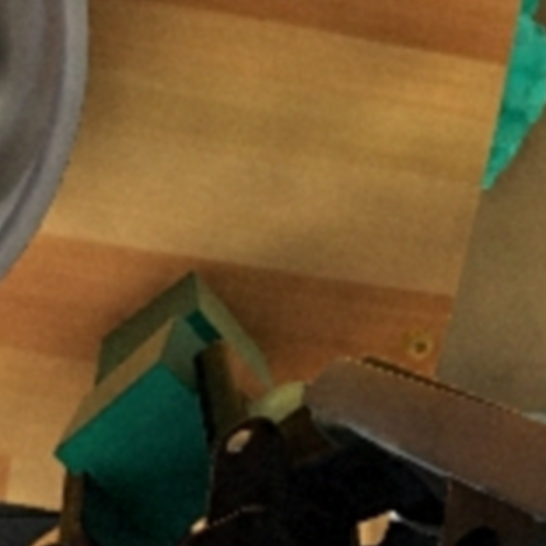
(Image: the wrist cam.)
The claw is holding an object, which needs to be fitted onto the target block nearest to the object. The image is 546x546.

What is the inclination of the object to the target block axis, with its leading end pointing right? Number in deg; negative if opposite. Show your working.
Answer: Leading end at [175, 403]
20 mm back along its center line: [164, 442]
If it were straight, that would be at [178, 446]
The difference has a component of 13.2 px left
At about 5.09 px/mm, that's 13.2 / 5.09 = 2.6 mm
Its back end leans asin(2.6 / 20) = 7° that way, so its leading end points right
=> 7

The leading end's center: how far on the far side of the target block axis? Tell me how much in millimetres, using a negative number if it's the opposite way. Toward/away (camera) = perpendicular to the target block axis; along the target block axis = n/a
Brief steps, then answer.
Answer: Leading end at [175, 403], target block at [186, 396]
Gap along the axis ≈ 3.9 mm
Pushed straight on, it lands at [175, 396]
Its miss has a component of 1.0 px closer to the camera
Scale that way ≈ 4.08 px/mm
Offset = 1.0 / 4.08 = 0.2 mm
=> -0.2

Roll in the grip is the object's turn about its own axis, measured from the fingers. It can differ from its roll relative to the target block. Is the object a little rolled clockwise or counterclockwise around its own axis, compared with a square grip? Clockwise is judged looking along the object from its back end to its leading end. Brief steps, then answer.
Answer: Across its leading end, its midline runs from [128, 356] to [222, 448]
Square in the fingers, that would run from [133, 352] to [216, 452]
So it's rolled about 6° counterclockwise
=> Counterclockwise

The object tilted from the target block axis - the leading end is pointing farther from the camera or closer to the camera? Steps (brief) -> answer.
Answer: Leading end at [175, 403]
20 mm back along its center line: [164, 442]
If it were straight, that would be at [178, 446]
The difference has a component of 4.5 px closer to the camera
At about 4.44 px/mm, that's 4.5 / 4.44 = 1.0 mm
Its back end leans asin(1.0 / 20) = 3° that way, so its leading end points farther from the camera
=> Farther

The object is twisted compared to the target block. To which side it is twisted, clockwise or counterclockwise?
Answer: Counterclockwise

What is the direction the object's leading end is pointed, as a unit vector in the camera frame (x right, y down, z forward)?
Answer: [0.14, -0.14, 0.98]

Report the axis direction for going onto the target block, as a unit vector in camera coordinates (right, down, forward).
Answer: [0.01, -0.18, 0.98]

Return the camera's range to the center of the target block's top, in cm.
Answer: 20.9 cm

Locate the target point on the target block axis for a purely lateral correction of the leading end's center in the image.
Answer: [187, 403]

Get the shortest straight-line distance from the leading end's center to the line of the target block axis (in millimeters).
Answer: 2.5
